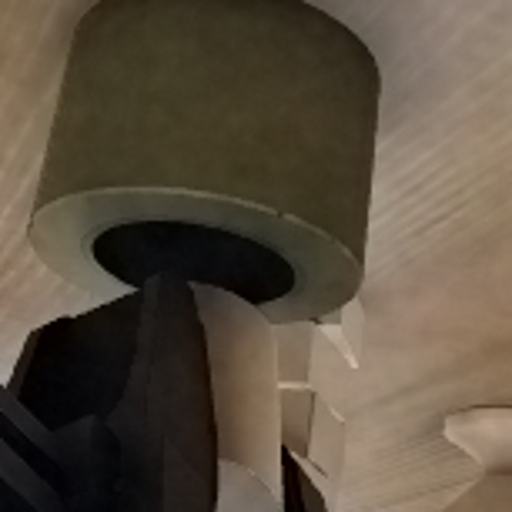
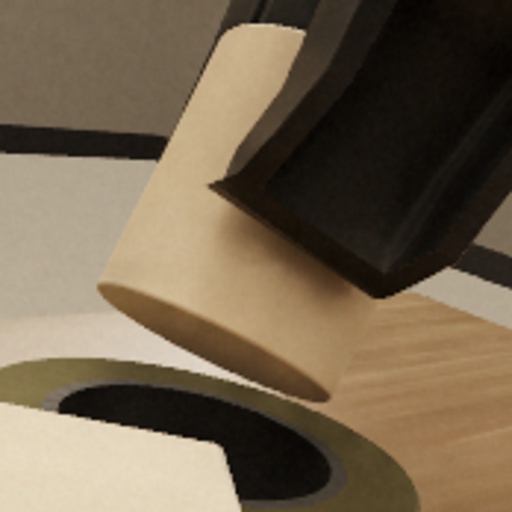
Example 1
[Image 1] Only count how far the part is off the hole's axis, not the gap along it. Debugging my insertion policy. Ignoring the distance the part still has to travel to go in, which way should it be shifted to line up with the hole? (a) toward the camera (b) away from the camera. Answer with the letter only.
a

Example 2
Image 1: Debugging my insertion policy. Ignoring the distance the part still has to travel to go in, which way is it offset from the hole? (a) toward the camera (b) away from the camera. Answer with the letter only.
b

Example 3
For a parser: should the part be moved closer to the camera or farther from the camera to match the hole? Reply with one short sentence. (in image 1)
It should be moved closer to the camera.

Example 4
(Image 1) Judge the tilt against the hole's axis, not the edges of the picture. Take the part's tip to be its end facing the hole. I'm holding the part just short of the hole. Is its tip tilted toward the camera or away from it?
Away from the camera.

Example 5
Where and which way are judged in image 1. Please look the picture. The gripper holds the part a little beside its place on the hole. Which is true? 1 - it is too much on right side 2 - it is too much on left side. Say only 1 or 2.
1

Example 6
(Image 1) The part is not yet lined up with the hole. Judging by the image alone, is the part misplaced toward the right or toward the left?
Toward the right

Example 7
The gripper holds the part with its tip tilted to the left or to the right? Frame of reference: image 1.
The tip is tilted to the left.
